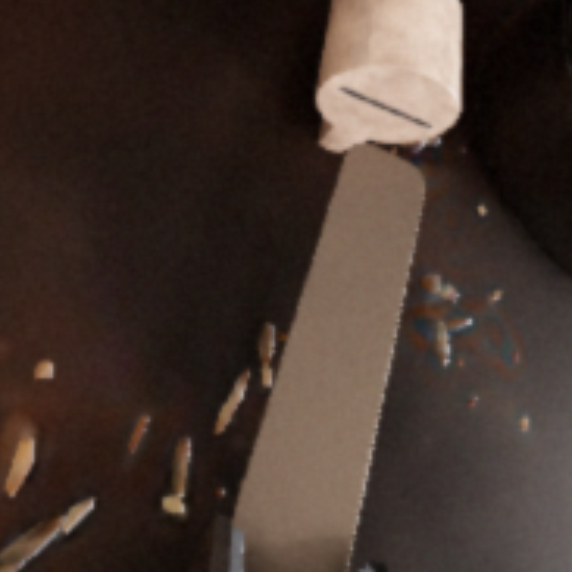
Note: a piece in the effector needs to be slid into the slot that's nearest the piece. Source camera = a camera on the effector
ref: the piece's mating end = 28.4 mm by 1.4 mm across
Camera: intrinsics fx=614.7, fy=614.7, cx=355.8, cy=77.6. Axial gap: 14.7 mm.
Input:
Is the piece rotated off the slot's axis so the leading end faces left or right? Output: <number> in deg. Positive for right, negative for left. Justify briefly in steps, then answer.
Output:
Leading end at (390, 154)
50 mm back along its center line: (348, 318)
If it were straight, that would be at (376, 323)
The difference has a component of 28.4 px left
At about 3.8 px/mm, that's 28.4 / 3.8 = 7.5 mm
Its back end leans asin(7.5 / 50) = 9° that way, so its leading end points right
So: 9
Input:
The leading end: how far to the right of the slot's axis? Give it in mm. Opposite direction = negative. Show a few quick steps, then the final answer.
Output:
Leading end at (390, 154), slot at (386, 108)
Gap along the axis ≈ 14.7 mm
Pushed straight in, it lands at (394, 113)
Its miss has a component of 7.7 px right
Scale that way ≈ 3.13 px/mm
Offset = 7.7 / 3.13 = 2.5 mm
So: 2.5
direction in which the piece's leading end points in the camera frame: [0.25, -0.80, 0.54]
